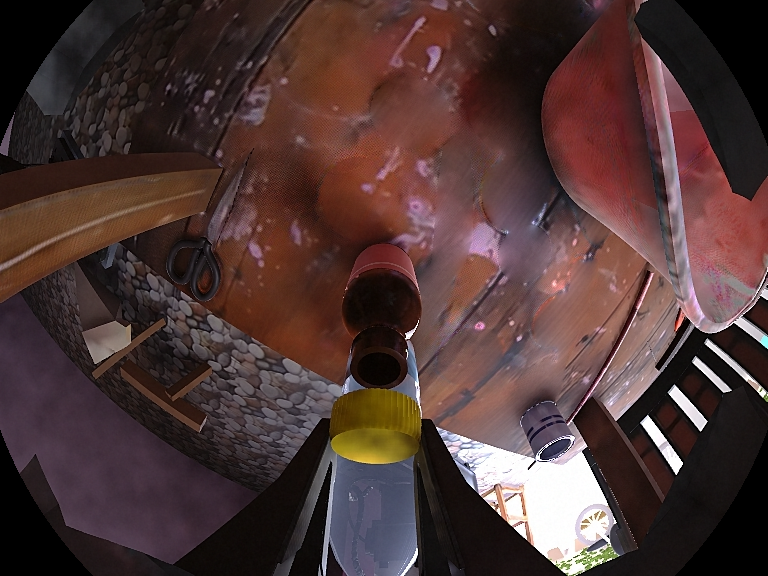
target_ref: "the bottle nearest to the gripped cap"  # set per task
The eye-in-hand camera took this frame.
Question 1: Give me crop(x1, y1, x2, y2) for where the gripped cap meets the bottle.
crop(290, 280, 490, 480)
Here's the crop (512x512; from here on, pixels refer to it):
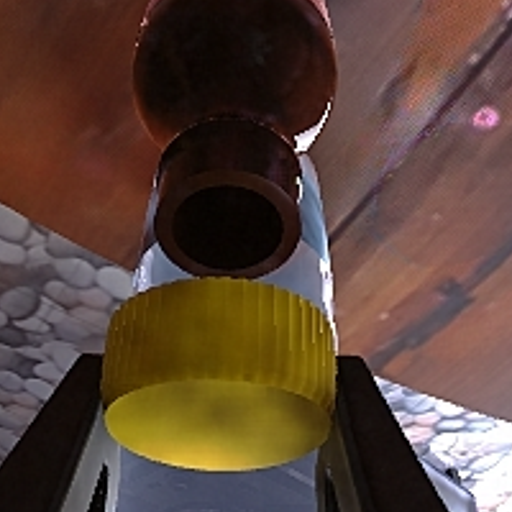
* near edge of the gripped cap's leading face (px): (223, 276)
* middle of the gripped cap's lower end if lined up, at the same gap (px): (221, 351)
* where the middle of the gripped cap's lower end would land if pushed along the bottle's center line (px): (226, 220)
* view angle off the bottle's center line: 39.6°
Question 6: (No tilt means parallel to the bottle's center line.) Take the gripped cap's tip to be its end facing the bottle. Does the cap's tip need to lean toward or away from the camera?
It needs to lean away from the camera.
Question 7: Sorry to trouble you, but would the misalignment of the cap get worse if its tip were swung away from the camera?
No
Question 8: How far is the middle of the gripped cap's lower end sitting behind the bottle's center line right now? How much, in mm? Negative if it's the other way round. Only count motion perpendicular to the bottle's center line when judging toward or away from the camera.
-2.1
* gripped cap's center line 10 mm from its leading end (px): (218, 404)
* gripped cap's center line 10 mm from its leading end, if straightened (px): (217, 397)
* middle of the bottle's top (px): (227, 229)
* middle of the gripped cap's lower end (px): (220, 341)
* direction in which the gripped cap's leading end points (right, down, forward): [0.01, -0.54, 0.84]
